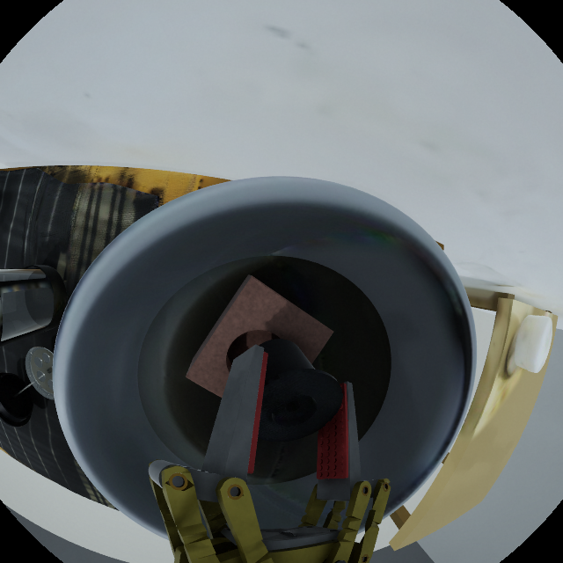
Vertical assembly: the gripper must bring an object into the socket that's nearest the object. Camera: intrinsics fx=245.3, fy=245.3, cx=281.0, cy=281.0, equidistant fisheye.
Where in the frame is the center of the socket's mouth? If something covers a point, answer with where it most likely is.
[257, 360]
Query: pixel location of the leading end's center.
[275, 362]
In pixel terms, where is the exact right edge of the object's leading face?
[301, 352]
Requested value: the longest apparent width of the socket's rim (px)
63 px
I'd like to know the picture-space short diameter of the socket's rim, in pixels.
58 px
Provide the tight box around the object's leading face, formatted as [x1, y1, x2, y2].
[247, 338, 301, 383]
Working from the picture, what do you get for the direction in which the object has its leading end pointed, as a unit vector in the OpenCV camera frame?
[-0.24, -0.30, 0.92]
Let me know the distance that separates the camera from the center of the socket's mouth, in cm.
16.8 cm
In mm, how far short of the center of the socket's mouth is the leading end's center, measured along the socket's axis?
7 mm
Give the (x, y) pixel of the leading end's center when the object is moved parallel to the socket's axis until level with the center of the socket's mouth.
[273, 358]
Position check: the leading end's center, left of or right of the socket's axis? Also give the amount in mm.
right, 10 mm
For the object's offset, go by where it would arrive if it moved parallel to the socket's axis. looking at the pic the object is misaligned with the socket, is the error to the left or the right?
to the right
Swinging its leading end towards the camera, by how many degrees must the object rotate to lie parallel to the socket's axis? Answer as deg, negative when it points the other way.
-15
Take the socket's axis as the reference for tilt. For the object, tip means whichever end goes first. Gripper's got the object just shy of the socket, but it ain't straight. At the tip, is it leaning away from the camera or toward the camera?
Toward
